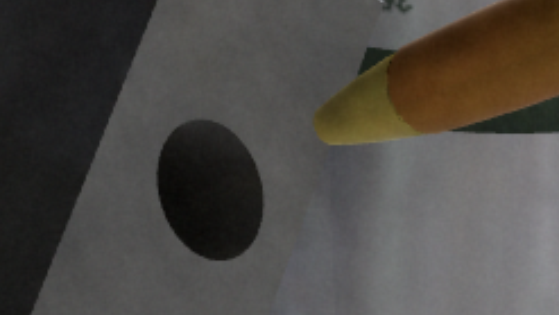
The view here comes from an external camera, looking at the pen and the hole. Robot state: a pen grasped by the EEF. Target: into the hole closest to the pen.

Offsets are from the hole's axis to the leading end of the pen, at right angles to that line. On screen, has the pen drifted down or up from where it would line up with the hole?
Up
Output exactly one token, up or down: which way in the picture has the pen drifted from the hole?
up
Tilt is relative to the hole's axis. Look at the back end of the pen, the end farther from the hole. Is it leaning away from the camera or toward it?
Toward it
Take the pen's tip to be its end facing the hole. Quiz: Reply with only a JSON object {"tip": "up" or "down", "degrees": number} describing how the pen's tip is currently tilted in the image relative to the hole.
{"tip": "down", "degrees": 2.9}
